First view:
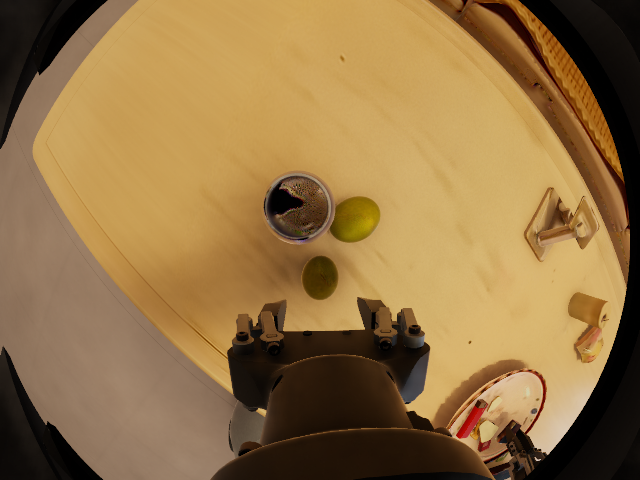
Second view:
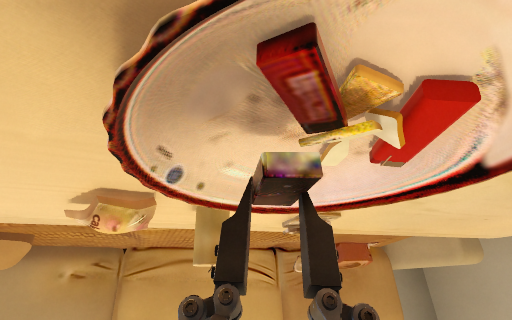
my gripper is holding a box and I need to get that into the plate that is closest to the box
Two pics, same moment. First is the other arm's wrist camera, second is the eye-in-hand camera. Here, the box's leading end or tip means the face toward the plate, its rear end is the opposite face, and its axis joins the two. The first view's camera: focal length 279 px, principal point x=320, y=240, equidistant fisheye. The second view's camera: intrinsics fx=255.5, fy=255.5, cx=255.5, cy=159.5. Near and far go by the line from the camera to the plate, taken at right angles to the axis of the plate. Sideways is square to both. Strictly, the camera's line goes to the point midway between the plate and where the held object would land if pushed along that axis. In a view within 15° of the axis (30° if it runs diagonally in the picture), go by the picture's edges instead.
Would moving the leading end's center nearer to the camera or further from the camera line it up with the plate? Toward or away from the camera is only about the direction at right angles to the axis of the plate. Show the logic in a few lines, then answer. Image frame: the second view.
The second view: leading end at x=279, y=171, plate at x=329, y=166
The first view: leading end at x=507, y=430, plate at x=498, y=425
Let g be the gap along the axis, d the offset away from the second view's camera, and s the offset to the right in the second view
s ≈ -28.1 mm
In the second view it looks -1.9 mm out along the axis: 0.92 g + 0.38 d + 0.04 s = -1.9
In the first view it looks 6.6 mm across the axis (right is positive): 0.78 d - 0.63 s = 6.6
Solving: g = 5.0 mm, d = -14.2 mm
Final answer: Further
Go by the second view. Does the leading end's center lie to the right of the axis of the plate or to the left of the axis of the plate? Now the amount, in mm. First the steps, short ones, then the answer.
Leading end at x=279, y=171, plate at x=329, y=166
Gap along the axis ≈ 4.9 mm
Pushed straight in, it lands at x=278, y=162
Its miss has a component of 50.2 px to the left
Scale that way ≈ 1.79 px/mm
Offset = 50.2 / 1.79 = 28.0 mm
Final answer: 28.0 mm left
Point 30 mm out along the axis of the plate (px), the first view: x=506, y=435
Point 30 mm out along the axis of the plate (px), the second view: x=338, y=218
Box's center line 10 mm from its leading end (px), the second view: x=280, y=188
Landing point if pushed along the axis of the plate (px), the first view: x=505, y=428
